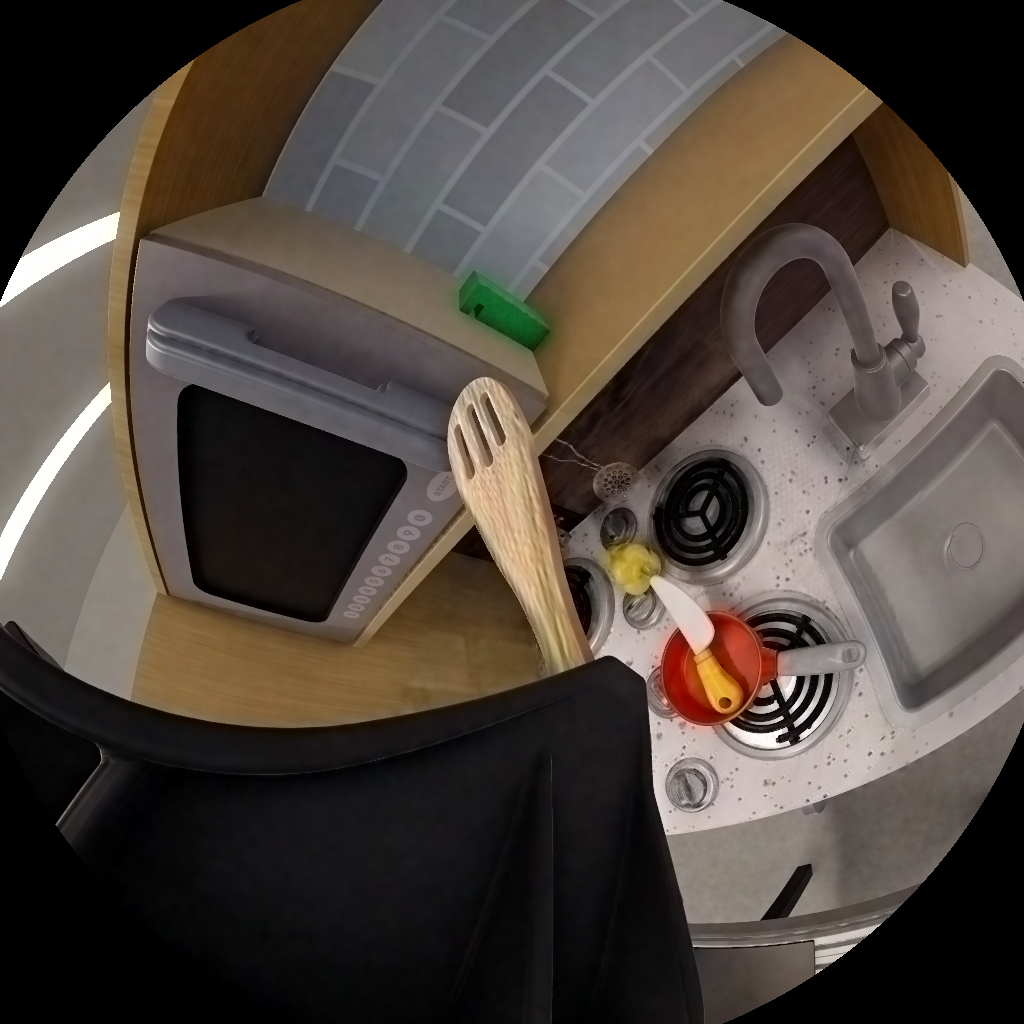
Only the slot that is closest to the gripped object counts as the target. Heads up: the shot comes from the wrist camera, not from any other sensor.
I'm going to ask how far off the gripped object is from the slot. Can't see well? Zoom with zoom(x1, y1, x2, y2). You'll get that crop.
zoom(180, 160, 800, 780)
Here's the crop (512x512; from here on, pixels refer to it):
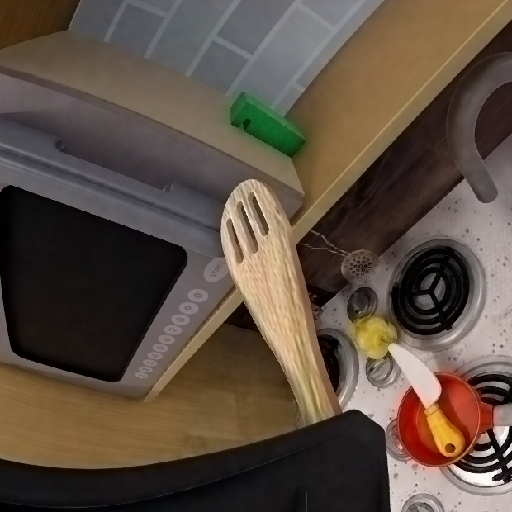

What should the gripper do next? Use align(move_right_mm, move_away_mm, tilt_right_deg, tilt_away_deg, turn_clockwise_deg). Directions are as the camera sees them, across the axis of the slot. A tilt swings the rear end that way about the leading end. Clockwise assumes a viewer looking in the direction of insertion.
align(3.2, 3.9, -7, -8, 0)

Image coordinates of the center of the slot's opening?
(233, 139)

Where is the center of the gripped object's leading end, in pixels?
(235, 191)

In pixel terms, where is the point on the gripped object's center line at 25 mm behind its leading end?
(249, 229)

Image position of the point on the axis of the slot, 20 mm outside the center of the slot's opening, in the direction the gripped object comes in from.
(235, 150)

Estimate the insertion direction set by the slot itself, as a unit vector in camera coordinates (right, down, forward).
[-0.16, -0.72, 0.67]

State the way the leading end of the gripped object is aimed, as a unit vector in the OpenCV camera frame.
[-0.30, -0.78, 0.55]

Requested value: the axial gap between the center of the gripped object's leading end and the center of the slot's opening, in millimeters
78

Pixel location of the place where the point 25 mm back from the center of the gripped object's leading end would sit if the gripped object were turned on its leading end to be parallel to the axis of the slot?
(239, 224)

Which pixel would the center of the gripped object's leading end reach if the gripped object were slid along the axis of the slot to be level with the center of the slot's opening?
(227, 134)
